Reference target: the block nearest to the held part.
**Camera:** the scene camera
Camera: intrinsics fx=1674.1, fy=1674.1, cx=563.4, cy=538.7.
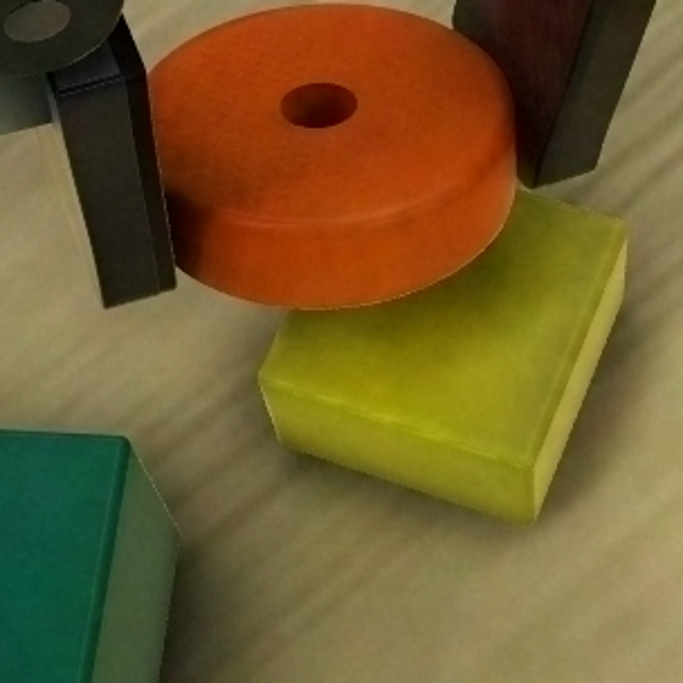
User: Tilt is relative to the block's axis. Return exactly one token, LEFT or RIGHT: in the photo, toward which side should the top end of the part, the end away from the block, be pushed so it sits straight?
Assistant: LEFT
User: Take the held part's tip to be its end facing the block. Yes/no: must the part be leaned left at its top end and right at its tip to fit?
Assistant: yes
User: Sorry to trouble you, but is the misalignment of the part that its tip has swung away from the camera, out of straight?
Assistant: No
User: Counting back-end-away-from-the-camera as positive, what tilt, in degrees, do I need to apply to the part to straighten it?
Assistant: -19 degrees
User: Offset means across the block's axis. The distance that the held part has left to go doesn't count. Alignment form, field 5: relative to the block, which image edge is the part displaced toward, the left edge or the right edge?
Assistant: Left edge
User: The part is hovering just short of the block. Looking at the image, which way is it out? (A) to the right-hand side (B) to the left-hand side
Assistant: B
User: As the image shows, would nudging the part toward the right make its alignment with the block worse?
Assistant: No
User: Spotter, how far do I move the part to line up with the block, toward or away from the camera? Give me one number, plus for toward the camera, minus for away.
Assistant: +6.8 mm
